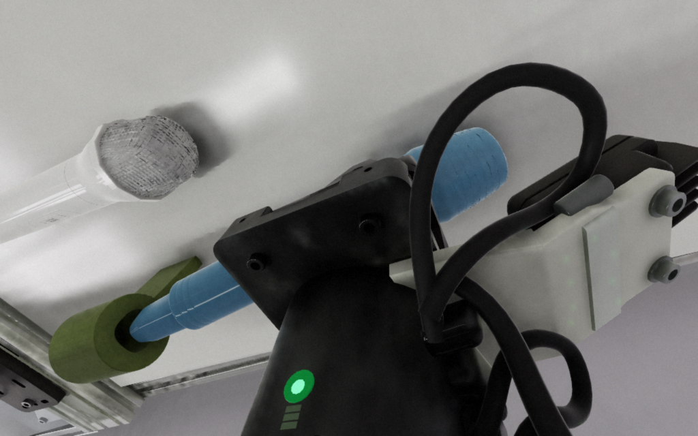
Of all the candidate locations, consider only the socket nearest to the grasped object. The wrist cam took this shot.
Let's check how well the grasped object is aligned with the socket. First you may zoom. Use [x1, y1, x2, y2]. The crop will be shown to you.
[60, 200, 260, 400]
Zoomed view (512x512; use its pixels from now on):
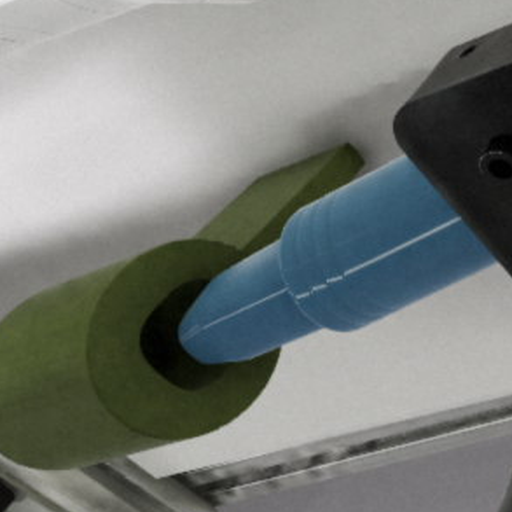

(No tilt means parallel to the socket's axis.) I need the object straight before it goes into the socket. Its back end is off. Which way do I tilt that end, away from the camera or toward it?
Toward the camera.

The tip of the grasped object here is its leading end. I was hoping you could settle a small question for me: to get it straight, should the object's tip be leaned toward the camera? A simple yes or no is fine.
No

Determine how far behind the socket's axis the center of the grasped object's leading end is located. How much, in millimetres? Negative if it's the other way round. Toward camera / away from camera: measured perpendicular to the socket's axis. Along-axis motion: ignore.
0.0

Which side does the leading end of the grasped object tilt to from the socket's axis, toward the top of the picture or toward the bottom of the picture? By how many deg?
8° down

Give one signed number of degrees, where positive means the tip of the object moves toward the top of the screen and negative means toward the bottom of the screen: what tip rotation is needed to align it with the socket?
8

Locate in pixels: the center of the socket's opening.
(197, 333)

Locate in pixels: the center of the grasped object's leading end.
(207, 329)

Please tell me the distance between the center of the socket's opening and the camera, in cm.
24.0 cm

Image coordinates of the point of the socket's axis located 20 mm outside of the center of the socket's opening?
(255, 314)

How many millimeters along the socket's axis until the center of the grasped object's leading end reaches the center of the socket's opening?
3.5 mm

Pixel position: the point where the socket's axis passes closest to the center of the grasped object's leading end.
(207, 330)

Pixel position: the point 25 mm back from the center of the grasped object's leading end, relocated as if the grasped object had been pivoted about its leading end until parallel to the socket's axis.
(281, 305)

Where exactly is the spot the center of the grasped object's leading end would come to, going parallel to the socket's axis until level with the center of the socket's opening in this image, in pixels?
(197, 332)
